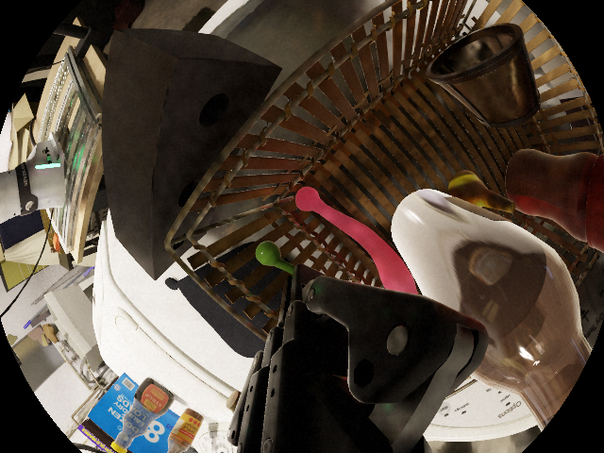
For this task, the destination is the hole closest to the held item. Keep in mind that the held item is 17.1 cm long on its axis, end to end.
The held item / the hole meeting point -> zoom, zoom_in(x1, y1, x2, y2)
zoom_in(140, 100, 330, 290)
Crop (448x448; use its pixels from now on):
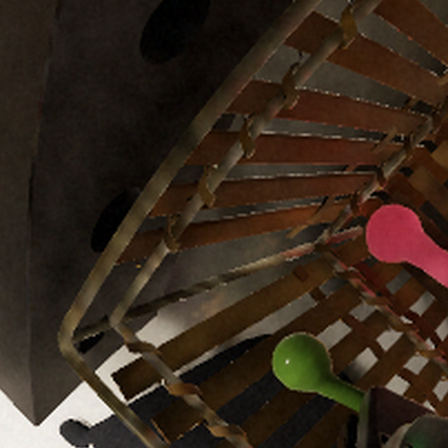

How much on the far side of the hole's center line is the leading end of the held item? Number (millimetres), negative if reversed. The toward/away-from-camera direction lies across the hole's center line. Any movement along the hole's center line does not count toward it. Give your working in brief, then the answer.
Leading end at [279, 343], hole at [116, 220]
Gap along the axis ≈ 54.5 mm
Pushed straight in, it lands at [129, 215]
Its miss has a component of 6.5 px further from the camera
Scale that way ≈ 1.47 px/mm
Offset = 6.5 / 1.47 = 4.4 mm
Answer: 4.4

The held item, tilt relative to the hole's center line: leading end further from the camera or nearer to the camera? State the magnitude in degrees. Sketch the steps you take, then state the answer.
If it were straight, the held item would be seen about 88° from end-on
It's seen about 91° from end-on
Its rear end leans 91 - 88 = 3° further from the camera, so its leading end points nearer to the camera
Answer: Nearer, 3°
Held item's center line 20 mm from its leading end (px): [337, 392]
